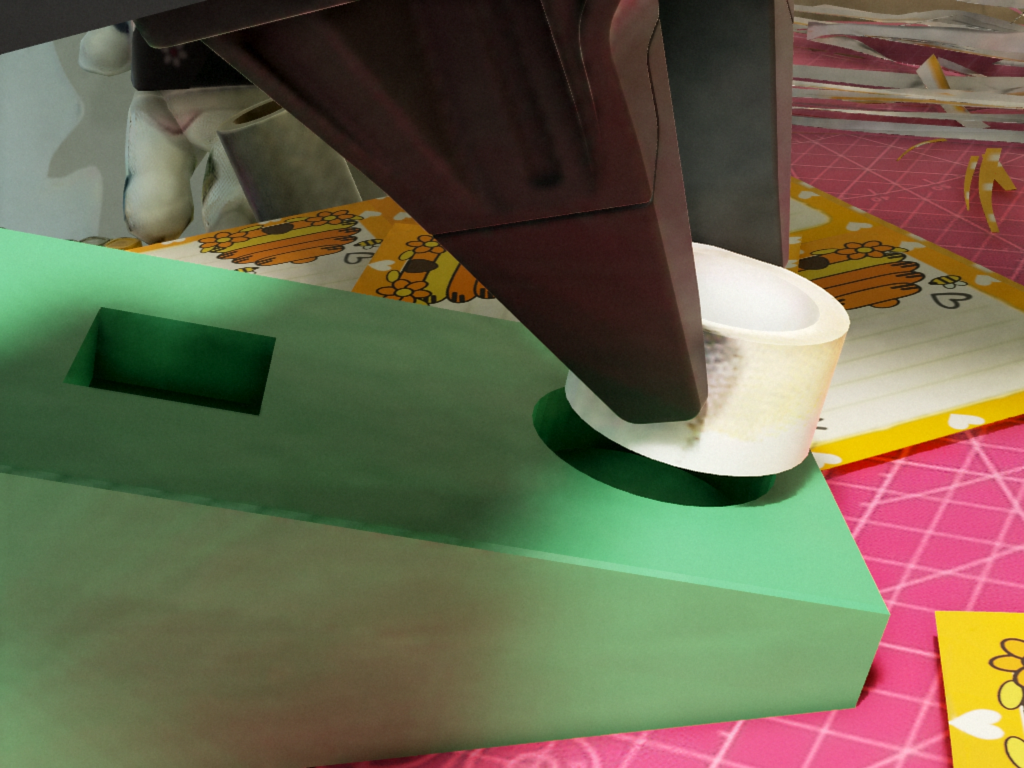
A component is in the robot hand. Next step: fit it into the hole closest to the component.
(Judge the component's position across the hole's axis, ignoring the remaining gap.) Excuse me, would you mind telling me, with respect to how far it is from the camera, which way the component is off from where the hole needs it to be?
Too near the camera
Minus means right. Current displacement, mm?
-3 mm
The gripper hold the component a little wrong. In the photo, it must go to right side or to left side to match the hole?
Left side
